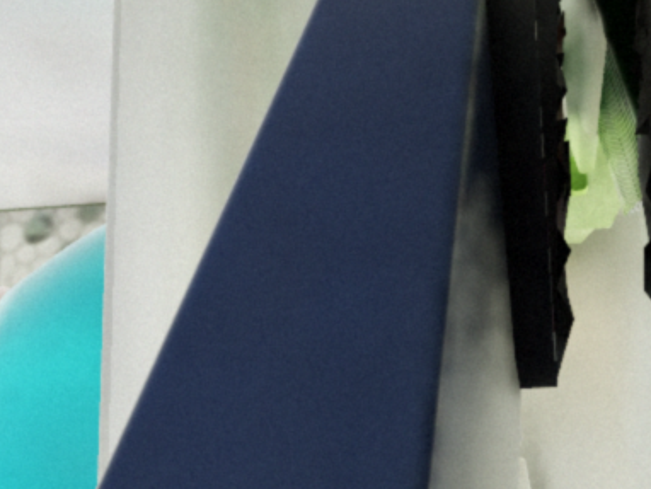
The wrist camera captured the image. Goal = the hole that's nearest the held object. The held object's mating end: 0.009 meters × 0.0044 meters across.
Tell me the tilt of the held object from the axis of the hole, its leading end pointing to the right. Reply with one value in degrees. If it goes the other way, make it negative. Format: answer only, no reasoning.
0
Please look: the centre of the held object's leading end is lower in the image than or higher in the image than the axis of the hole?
Higher
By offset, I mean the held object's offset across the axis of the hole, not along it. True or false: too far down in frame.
False
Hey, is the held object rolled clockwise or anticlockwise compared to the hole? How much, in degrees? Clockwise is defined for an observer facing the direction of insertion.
Anticlockwise, 15°
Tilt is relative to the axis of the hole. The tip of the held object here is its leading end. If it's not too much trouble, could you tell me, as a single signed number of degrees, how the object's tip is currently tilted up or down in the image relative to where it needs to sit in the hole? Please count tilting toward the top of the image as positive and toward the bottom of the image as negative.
-9°
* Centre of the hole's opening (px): (576, 176)
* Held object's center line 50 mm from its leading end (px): (582, 133)
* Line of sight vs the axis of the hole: 5°
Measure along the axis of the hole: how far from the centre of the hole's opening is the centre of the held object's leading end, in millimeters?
Can't tell exactly from nearly end-on: probably 0 to 25 mm. A side view would help.
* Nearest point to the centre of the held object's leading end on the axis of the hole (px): (576, 176)
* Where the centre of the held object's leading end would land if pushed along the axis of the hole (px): (582, 156)
